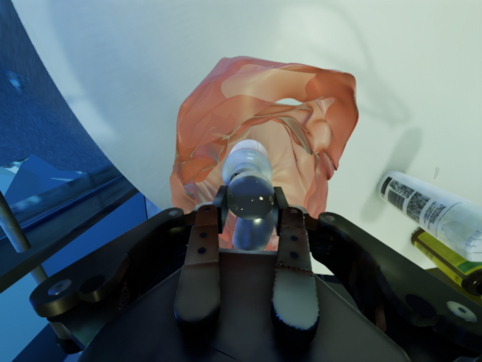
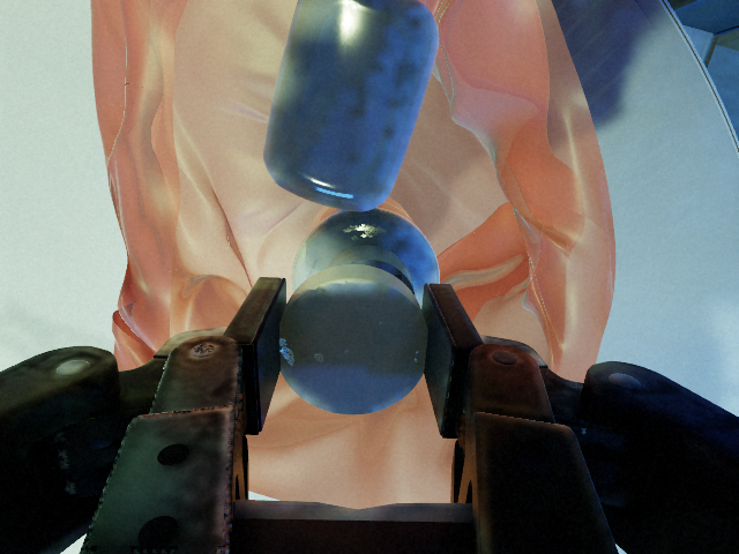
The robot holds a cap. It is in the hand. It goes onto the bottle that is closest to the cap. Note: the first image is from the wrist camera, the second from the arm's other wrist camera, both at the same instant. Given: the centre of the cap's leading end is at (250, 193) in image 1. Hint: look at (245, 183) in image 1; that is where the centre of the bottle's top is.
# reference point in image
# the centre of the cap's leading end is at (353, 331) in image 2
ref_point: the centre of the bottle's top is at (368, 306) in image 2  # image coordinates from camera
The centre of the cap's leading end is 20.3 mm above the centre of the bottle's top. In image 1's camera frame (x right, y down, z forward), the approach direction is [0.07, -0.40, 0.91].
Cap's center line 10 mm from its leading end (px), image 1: (250, 198)
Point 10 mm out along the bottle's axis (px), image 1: (245, 187)
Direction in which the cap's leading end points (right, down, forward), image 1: [0.07, -0.35, 0.93]
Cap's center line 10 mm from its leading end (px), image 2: (353, 349)
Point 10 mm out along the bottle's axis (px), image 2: (369, 318)
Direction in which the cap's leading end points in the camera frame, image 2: [-0.03, -0.35, 0.94]
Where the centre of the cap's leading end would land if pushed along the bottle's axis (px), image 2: (353, 305)
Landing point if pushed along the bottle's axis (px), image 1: (250, 183)
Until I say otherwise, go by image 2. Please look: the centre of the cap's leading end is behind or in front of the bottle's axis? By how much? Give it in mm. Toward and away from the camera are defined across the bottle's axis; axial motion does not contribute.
In front, 0.6 mm
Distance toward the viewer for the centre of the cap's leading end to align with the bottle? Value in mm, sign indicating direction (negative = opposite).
-0.6
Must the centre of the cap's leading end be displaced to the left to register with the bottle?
No
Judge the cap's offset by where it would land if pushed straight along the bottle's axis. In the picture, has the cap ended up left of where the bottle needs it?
Yes
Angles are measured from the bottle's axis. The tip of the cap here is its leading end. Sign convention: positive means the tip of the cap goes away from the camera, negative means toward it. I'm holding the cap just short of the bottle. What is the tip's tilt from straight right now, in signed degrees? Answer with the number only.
-3
